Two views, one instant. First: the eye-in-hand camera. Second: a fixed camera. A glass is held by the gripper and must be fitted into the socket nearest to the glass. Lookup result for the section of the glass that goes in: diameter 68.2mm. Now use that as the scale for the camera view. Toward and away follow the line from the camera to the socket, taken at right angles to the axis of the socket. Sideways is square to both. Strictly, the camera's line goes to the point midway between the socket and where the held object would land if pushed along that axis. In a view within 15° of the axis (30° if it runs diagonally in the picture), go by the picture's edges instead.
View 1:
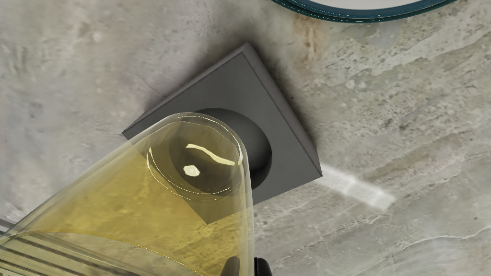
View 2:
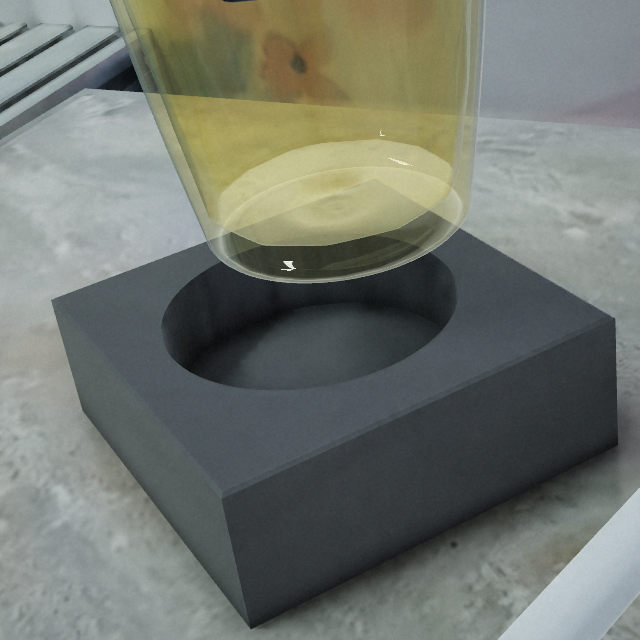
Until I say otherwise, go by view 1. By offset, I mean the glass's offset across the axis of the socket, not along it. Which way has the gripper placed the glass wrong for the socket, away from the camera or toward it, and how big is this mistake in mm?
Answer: Toward the camera, 4.1 mm.

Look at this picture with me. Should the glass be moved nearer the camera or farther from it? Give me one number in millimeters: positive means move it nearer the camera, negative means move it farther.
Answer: -4.1 mm

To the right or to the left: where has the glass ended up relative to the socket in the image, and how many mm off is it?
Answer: To the left, 12.5 mm
